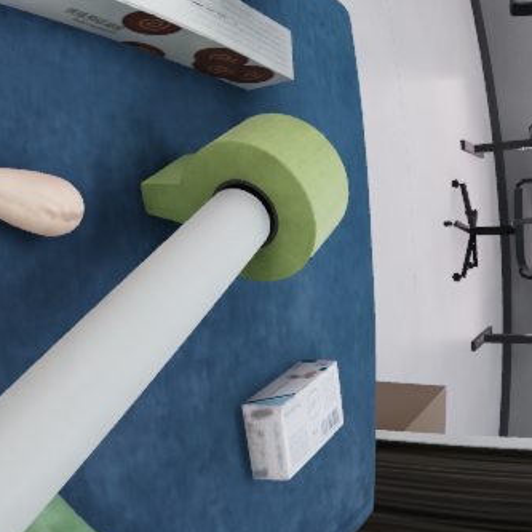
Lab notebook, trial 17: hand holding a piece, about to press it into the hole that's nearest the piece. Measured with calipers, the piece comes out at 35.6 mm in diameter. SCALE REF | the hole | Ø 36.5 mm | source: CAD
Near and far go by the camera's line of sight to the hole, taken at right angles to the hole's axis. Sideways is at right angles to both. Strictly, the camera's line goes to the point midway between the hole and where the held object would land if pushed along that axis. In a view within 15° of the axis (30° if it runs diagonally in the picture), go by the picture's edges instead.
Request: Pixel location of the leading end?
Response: [238, 219]
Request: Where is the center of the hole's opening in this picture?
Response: [243, 214]
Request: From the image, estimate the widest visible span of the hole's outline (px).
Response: 69 px
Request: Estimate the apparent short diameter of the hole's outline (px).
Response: 51 px
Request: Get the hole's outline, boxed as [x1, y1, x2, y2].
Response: [214, 183, 274, 245]
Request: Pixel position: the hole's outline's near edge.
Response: [264, 197]
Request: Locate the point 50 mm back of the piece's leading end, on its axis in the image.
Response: [194, 266]
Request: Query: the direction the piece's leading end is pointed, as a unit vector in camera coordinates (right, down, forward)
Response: [0.49, -0.50, 0.72]
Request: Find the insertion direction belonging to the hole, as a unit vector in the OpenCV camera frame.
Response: [0.57, -0.50, 0.65]
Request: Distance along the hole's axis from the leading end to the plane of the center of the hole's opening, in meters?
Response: 0.005 m
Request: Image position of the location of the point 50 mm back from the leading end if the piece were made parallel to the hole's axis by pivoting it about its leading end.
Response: [185, 267]
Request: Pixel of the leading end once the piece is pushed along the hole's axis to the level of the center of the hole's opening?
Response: [242, 215]
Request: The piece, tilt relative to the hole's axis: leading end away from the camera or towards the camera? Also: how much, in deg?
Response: away, 6 deg
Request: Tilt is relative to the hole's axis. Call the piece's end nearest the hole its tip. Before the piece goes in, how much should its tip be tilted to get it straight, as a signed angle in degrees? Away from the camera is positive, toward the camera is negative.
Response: -6°
